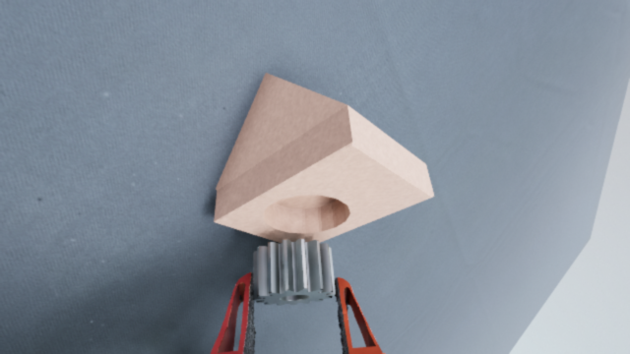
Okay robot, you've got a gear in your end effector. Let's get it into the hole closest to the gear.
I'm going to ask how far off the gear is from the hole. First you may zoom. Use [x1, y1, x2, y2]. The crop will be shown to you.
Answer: [210, 154, 410, 354]
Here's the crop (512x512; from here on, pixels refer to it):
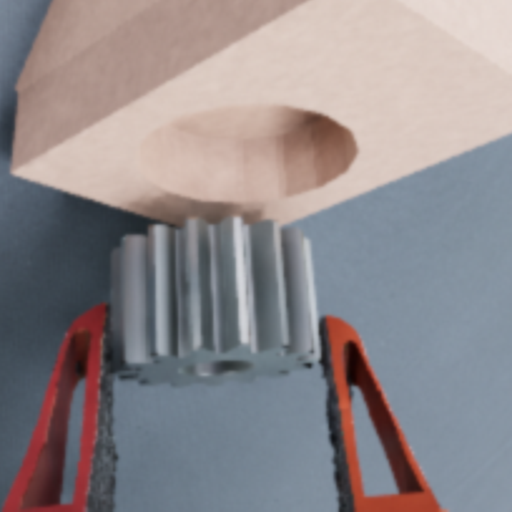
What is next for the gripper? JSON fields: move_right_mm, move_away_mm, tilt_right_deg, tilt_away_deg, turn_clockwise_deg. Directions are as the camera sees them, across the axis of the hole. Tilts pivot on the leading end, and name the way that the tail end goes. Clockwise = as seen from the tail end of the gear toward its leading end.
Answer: {"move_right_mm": 8.0, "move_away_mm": -28.8, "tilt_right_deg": -1, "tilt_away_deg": -3, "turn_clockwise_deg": 0}
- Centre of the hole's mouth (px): [247, 158]
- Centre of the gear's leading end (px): [211, 247]
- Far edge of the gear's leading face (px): [213, 274]
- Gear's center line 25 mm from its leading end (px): [217, 368]
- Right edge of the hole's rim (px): [358, 153]
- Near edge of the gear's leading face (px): [208, 215]
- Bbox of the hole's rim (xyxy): [135, 104, 358, 202]
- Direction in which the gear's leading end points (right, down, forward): [-0.08, -0.88, 0.47]
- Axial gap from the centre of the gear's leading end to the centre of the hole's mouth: 7.0 mm
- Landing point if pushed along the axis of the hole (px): [210, 217]
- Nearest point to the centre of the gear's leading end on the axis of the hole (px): [248, 192]
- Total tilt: 4°
